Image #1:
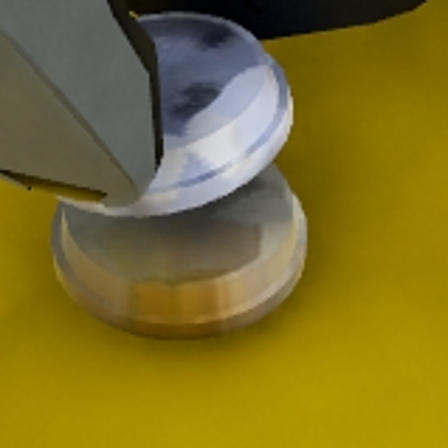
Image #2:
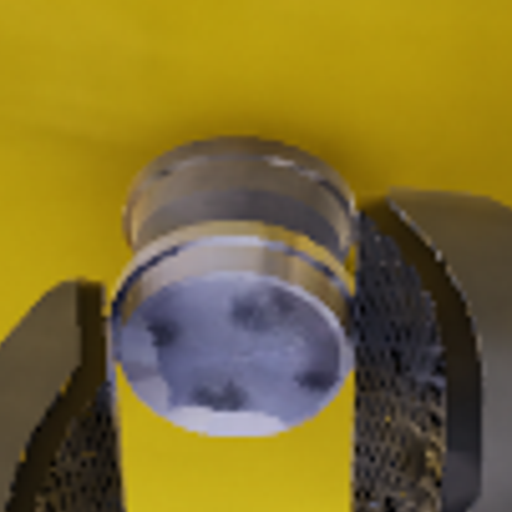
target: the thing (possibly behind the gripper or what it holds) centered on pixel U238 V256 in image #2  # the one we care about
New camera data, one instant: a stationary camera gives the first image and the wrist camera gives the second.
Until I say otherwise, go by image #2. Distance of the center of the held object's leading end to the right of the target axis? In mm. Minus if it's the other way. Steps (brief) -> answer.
Leading end at (236, 314), target at (238, 256)
Gap along the axis ≈ 9.0 mm
Pushed straight on, it lands at (237, 246)
Its miss has a component of 0.9 px to the left
Scale that way ≈ 9.2 px/mm
Offset = 0.9 / 9.2 = 0.1 mm
Answer: -0.1

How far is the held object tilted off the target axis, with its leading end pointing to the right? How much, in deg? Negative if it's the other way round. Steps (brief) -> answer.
Leading end at (236, 314)
10 mm back along its center line: (233, 383)
If it were straight, that would be at (234, 397)
The difference has a component of 1.5 px to the left
At about 10.24 px/mm, that's 1.5 / 10.24 = 0.1 mm
Its tail end leans asin(0.1 / 10) = 1° that way, so its leading end points to the right
Answer: 1

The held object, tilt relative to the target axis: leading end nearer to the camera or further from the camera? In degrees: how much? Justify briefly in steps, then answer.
If it were straight, the held object would be seen about 55° from end-on
It's seen about 43° from end-on
Its tail end leans 55 - 43 = 12° nearer to the camera, so its leading end points further from the camera
Answer: further, 12°

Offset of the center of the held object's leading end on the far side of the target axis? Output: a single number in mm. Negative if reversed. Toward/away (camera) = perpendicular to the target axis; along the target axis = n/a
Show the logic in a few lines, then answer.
Image #2: leading end at (236, 314), target at (238, 256)
Image #1: leading end at (163, 134), target at (179, 205)
Let g be the gap along the axis, d the offset away from image #2's camera, and s the offset to the right in image #2
s ≈ -0.1 mm
In image #2 it looks 6.1 mm out along the axis: 0.79 g + 0.61 d = 6.1
In image #1 it looks 6.9 mm out along the axis: 0.71 g - 0.36 d + 0.6 s = 6.9
Solving: g = 9.0 mm, d = -1.6 mm
Answer: -1.6

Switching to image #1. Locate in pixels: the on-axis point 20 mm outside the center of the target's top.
(178, 54)

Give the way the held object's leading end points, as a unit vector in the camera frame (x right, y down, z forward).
[0.08, 0.74, 0.66]

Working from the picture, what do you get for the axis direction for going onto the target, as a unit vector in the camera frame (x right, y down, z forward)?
[-0.12, 0.69, 0.71]

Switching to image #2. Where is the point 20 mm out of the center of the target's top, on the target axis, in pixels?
(234, 415)

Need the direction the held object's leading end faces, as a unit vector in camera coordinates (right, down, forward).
[0.04, -0.58, 0.82]

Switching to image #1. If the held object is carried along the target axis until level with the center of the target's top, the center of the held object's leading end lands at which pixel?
(164, 199)
